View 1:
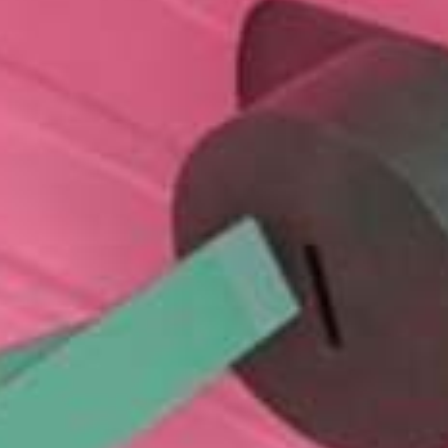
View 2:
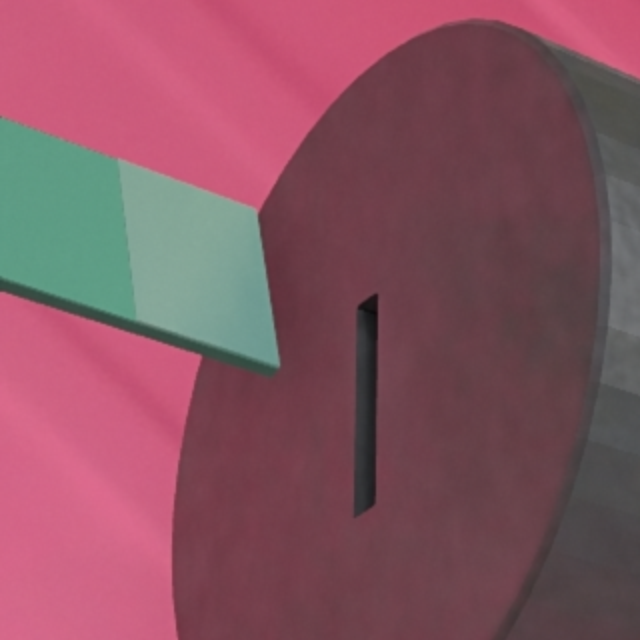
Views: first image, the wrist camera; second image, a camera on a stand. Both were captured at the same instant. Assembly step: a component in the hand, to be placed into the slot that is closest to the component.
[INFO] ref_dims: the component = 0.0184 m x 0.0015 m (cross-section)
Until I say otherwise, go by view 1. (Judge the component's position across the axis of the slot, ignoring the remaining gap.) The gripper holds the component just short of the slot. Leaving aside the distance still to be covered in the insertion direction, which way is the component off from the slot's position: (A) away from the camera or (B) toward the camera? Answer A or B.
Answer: B
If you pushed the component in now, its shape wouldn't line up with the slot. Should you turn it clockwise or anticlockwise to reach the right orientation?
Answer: Turn it clockwise.
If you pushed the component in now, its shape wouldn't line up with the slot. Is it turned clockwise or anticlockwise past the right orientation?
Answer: It's turned anticlockwise past it.
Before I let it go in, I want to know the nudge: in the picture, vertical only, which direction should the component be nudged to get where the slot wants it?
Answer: Down
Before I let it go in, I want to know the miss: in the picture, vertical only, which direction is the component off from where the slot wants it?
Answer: Up
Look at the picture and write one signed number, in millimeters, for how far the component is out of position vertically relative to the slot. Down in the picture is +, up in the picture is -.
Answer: -9.4 mm
